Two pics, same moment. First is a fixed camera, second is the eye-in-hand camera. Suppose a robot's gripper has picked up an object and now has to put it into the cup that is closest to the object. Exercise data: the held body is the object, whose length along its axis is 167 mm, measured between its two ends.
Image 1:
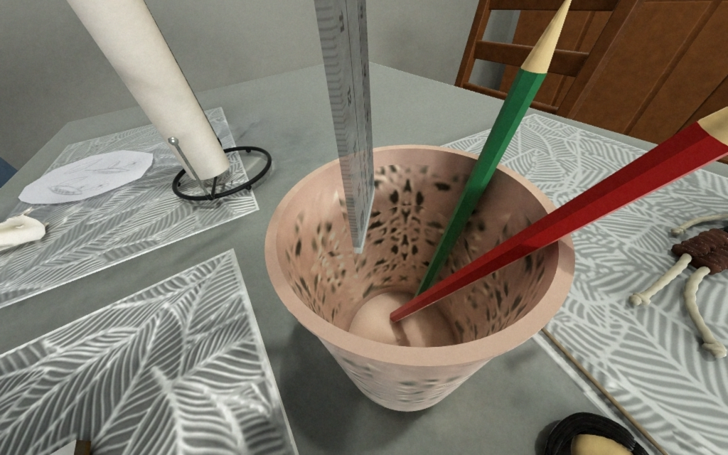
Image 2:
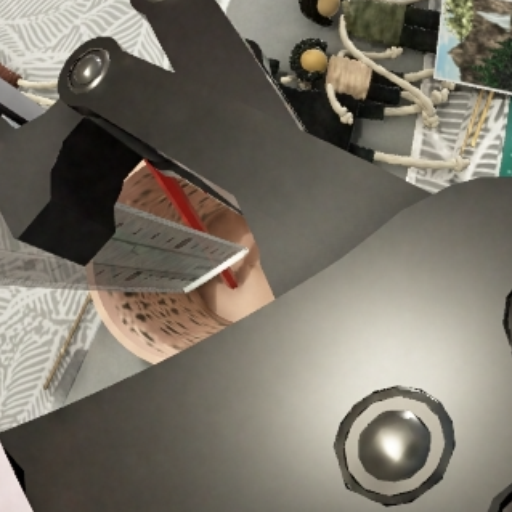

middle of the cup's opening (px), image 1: (405,211)
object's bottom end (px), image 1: (366,220)
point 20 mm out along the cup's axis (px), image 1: (407,156)
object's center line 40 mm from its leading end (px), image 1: (353,76)
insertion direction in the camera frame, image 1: [0.09, 0.70, 0.71]
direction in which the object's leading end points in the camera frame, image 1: [0.07, 0.70, 0.71]
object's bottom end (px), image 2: (217,271)
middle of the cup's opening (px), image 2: (188,255)
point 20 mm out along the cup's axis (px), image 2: (171,252)
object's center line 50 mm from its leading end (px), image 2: (171,264)
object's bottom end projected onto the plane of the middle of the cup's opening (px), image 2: (219,271)
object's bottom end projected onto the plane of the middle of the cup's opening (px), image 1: (366,224)
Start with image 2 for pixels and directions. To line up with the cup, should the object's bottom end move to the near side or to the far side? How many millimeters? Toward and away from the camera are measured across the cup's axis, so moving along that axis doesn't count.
far side, 13.3 mm
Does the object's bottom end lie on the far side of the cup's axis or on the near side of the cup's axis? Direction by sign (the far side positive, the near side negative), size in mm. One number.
-13.3
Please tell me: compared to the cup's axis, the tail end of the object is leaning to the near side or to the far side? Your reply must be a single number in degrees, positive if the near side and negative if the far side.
-1
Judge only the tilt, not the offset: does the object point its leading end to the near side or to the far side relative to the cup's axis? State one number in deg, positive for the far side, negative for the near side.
-1
